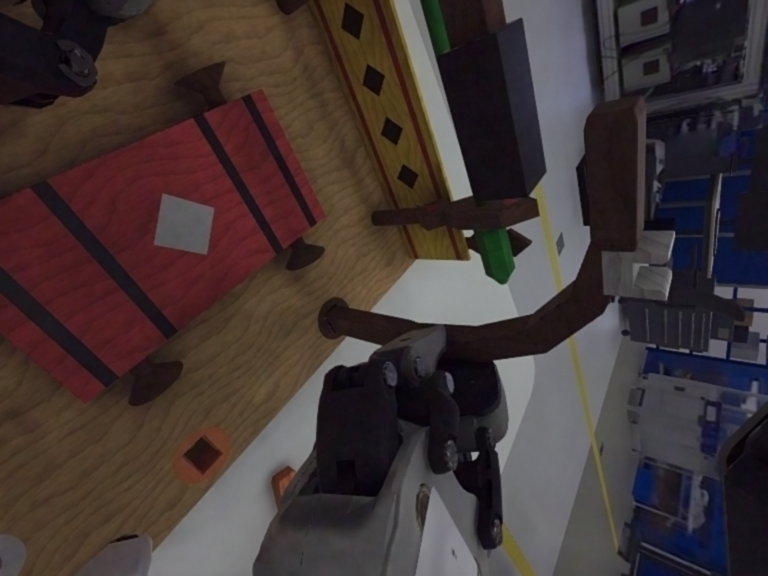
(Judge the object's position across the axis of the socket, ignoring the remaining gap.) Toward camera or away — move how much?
1.9 mm away from the camera.

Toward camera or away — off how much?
1.9 mm toward the camera.
